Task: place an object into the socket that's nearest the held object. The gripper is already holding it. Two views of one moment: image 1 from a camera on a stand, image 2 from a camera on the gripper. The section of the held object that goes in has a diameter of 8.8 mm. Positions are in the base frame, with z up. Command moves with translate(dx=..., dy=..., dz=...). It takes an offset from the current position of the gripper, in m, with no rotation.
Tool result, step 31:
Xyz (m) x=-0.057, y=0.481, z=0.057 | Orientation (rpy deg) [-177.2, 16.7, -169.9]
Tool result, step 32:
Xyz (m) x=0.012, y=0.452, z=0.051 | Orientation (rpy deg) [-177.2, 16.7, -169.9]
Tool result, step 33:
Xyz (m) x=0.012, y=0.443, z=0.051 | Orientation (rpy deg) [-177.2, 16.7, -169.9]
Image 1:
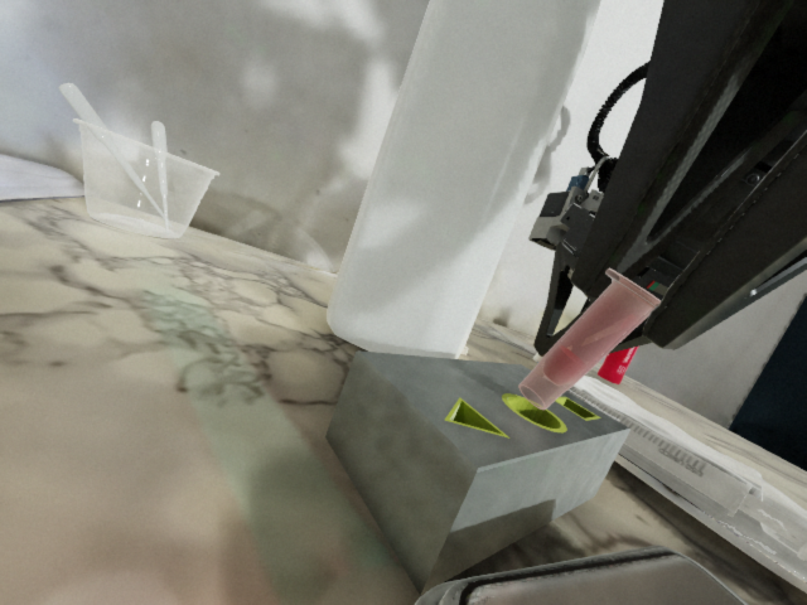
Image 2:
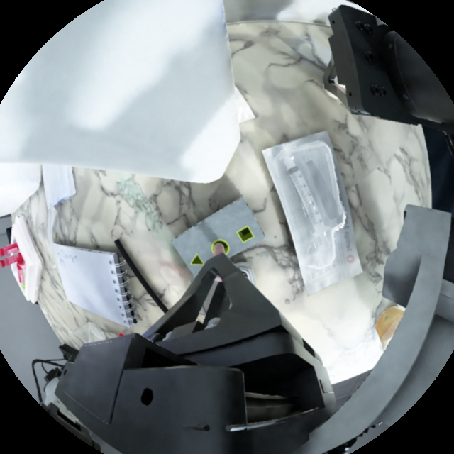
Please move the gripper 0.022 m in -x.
translate(dx=-0.022, dy=0.000, dz=0.000)
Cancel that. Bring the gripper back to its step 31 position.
translate(dx=-0.069, dy=0.038, dz=0.006)
